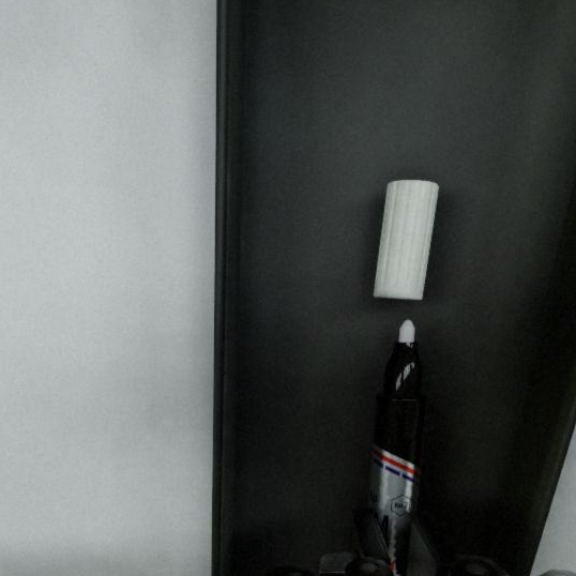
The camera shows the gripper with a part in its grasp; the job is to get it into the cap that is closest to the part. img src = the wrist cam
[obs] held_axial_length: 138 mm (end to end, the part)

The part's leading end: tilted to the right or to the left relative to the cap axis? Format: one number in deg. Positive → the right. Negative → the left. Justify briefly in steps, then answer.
Leading end at x=408, y=319
50 mm back along its center line: x=394, y=486
If it were straight, that would be at x=383, y=484
The difference has a component of 10.7 px to the right
At about 3.19 px/mm, that's 10.7 / 3.19 = 3.4 mm
Its back end leans asin(3.4 / 50) = 4° that way, so its leading end points to the left
=> -4
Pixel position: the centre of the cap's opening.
x=397, y=298
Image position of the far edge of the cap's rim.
x=397, y=298
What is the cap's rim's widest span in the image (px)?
42
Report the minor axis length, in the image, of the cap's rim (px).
1
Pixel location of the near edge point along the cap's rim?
x=397, y=298
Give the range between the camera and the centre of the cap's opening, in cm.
15.7 cm
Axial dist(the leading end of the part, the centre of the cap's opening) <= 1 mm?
No
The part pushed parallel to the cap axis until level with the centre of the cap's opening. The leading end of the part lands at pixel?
x=411, y=299
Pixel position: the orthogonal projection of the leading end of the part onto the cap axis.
x=394, y=317
